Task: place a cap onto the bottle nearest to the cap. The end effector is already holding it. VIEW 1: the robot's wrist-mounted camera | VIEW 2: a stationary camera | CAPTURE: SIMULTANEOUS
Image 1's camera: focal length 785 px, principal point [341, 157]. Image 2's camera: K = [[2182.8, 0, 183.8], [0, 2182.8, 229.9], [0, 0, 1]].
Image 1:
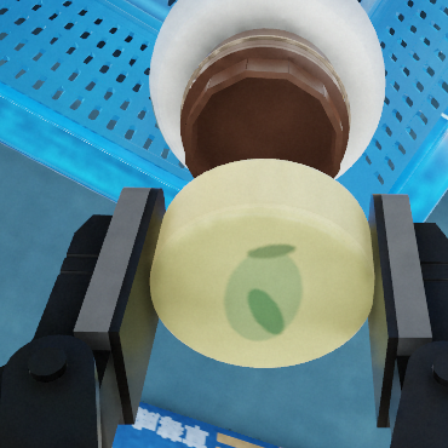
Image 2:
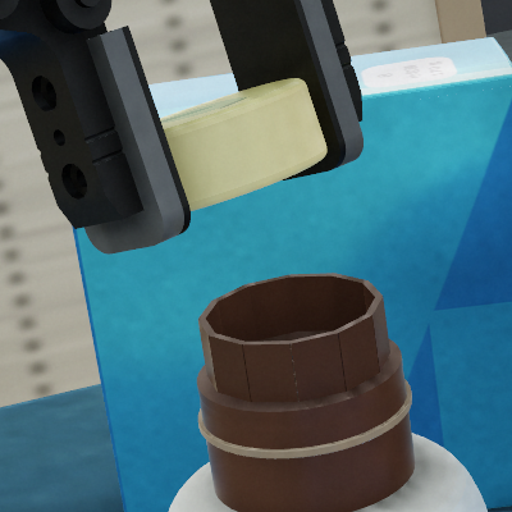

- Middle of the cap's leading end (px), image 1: [266, 239]
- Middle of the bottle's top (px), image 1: [263, 147]
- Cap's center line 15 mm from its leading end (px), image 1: [263, 296]
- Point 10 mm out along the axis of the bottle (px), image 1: [262, 164]
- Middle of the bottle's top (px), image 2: [290, 307]
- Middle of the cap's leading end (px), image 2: [226, 189]
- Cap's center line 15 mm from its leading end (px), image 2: [200, 111]
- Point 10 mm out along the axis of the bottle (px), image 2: [282, 256]
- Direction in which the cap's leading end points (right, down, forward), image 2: [0.32, 0.94, 0.11]
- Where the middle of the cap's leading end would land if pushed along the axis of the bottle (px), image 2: [243, 300]
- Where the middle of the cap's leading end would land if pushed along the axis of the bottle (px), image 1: [269, 194]
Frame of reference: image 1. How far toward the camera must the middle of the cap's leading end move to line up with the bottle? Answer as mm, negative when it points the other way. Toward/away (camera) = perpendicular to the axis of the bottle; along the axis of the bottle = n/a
10.7
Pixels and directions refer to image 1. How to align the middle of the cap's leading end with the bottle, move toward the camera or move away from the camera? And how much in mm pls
Toward, 10.7 mm
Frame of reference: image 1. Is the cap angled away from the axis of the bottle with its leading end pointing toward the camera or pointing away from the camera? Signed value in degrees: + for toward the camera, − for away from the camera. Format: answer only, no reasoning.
16
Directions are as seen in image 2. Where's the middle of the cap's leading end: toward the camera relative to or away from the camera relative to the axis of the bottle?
Away
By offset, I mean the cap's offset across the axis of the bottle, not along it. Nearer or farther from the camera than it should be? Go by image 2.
farther
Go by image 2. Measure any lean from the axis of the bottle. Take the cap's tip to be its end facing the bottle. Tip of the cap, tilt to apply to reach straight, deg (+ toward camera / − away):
-12°
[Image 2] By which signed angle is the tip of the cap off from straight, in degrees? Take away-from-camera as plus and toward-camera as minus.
-12°
